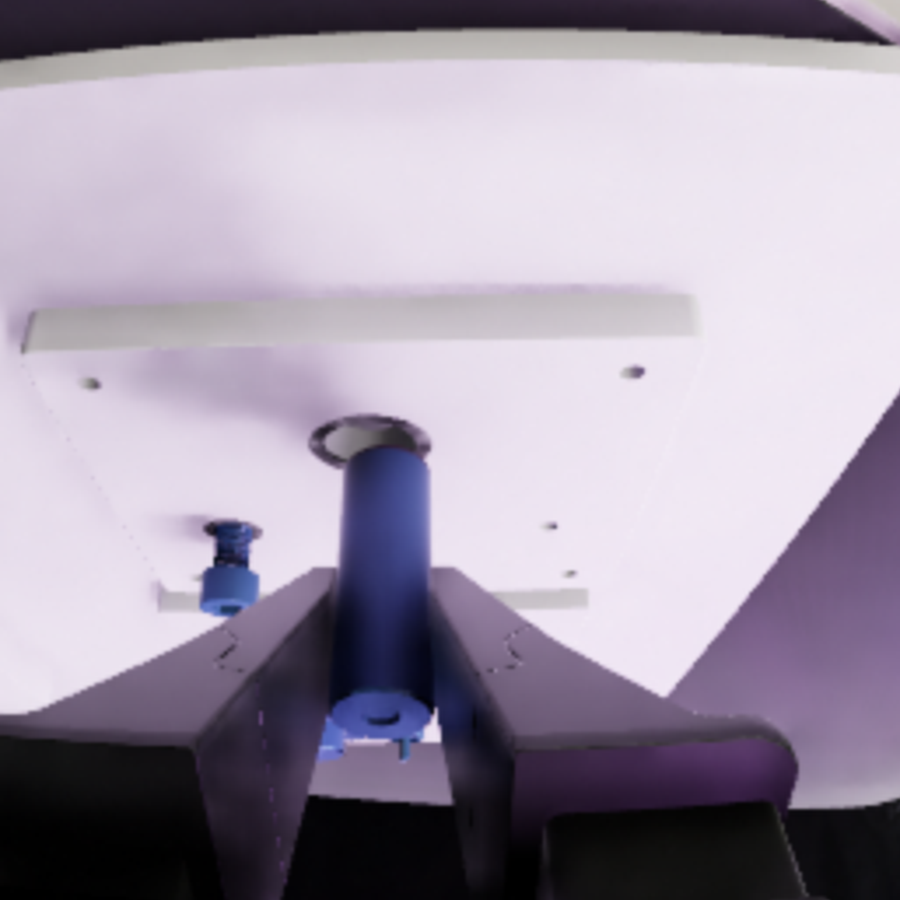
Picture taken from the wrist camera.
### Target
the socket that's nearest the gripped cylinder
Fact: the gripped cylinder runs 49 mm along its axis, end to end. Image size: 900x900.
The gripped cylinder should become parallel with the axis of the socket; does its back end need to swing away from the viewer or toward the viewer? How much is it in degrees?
16° away
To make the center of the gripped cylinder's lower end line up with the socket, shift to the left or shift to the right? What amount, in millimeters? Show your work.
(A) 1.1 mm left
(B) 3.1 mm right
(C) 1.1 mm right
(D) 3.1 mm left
Leading end at x=386, y=473, socket at x=369, y=445
Gap along the axis ≈ 5.8 mm
Pushed straight in, it lands at x=386, y=444
Its miss has a component of 17.0 px to the right
Scale that way ≈ 5.55 px/mm
Offset = 17.0 / 5.55 = 3.1 mm
So: D
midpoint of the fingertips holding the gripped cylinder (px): x=391, y=584
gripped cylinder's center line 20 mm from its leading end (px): x=384, y=562
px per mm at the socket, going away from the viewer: 2.6
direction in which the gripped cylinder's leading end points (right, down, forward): [0.03, -0.69, 0.72]
